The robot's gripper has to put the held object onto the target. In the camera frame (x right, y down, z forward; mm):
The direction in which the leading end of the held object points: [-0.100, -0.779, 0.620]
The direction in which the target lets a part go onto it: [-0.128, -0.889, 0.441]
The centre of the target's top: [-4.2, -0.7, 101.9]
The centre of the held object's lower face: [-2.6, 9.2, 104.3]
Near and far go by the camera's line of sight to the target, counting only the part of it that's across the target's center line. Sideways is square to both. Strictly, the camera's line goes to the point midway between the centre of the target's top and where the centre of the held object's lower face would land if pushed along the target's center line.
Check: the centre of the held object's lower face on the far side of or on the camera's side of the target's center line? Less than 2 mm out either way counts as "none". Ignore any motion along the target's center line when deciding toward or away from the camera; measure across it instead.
far side
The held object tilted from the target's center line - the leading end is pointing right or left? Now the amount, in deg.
1° right
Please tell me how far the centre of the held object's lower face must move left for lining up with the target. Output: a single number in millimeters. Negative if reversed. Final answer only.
0.5
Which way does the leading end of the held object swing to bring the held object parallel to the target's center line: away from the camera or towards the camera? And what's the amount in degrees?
12° towards
